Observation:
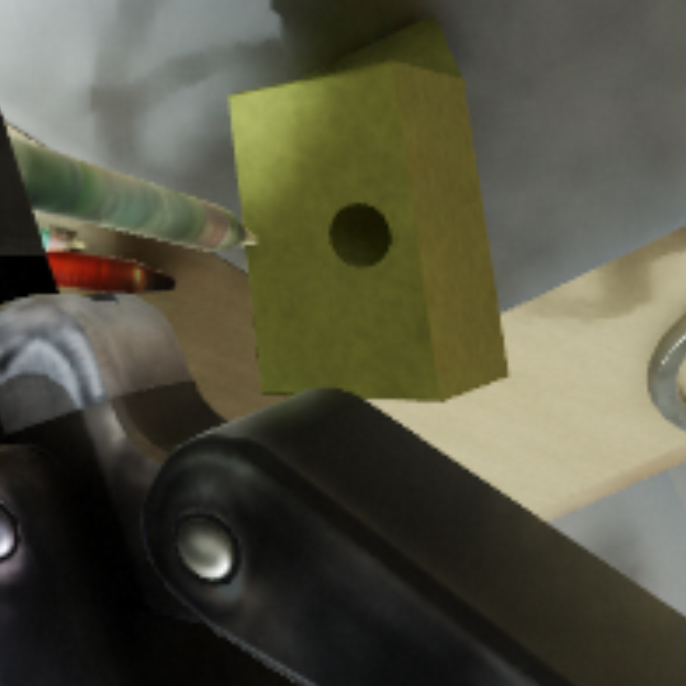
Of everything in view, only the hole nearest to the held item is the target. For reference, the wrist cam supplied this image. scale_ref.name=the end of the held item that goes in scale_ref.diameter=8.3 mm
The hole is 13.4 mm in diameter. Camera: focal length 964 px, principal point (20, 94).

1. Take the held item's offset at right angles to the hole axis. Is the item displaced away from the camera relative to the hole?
Yes

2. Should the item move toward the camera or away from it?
toward

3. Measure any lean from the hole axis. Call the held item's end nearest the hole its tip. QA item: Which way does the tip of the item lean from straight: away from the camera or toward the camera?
The tip leans 7° away from the camera.

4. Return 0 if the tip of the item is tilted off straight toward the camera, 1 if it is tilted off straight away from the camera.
1

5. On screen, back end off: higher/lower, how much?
Higher, 8°

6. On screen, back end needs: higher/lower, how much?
Lower, 8°
